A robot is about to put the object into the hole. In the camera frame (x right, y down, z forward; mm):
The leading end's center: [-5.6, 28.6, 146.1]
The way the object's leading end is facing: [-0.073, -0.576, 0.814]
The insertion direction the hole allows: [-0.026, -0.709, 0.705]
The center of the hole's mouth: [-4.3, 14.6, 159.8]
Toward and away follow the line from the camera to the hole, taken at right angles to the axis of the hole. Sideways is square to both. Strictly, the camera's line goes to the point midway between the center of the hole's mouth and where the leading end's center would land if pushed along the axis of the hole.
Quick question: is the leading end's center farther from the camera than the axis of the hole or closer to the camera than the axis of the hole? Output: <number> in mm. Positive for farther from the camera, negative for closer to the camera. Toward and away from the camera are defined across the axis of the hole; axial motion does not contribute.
0.2
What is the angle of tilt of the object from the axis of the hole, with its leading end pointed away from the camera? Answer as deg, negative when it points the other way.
10
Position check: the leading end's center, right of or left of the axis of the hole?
Left
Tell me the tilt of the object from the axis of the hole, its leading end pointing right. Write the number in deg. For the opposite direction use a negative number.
-3
